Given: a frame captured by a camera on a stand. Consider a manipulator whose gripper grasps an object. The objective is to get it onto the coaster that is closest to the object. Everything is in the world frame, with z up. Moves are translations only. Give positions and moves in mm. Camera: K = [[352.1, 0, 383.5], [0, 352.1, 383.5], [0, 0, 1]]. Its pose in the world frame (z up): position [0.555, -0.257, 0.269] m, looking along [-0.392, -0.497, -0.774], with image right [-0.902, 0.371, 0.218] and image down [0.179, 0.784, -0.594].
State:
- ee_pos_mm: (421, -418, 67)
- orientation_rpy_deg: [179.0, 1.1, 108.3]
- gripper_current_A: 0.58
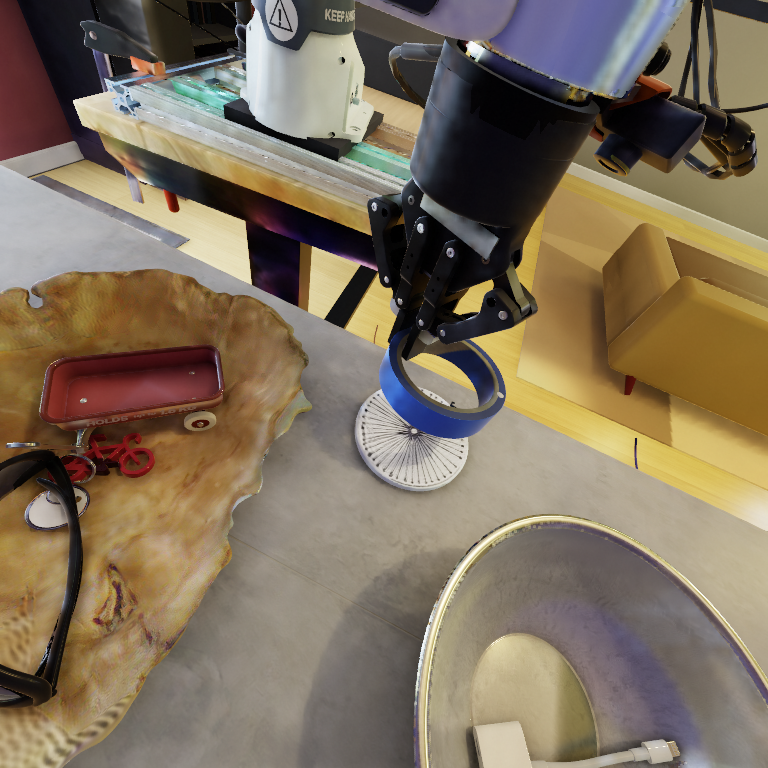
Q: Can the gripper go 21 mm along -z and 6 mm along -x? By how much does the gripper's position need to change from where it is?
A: (-6, 0, -21)
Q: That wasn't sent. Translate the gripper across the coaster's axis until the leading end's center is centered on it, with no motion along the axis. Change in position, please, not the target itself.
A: (7, 9, 0)
